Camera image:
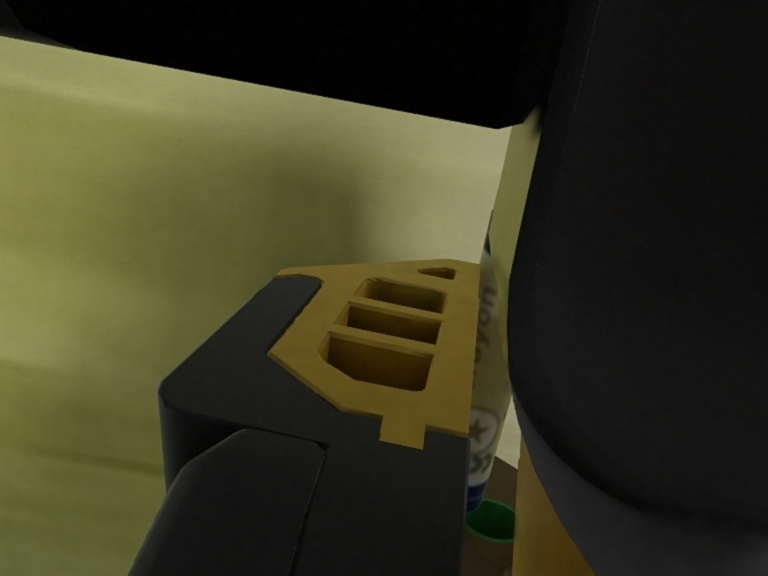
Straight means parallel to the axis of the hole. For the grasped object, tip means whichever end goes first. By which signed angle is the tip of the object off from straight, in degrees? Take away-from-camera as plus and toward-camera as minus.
+8.4°
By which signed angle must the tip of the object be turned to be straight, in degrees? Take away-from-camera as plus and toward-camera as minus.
-8.4°
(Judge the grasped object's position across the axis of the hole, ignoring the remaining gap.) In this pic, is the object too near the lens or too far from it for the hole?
Too near
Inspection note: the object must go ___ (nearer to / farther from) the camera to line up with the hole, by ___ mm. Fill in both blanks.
Farther from, 3.5 mm
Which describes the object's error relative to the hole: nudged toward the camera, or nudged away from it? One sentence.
It's nudged toward the camera.
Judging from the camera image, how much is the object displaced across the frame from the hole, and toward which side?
7.8 mm toward the left
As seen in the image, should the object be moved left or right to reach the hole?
Right
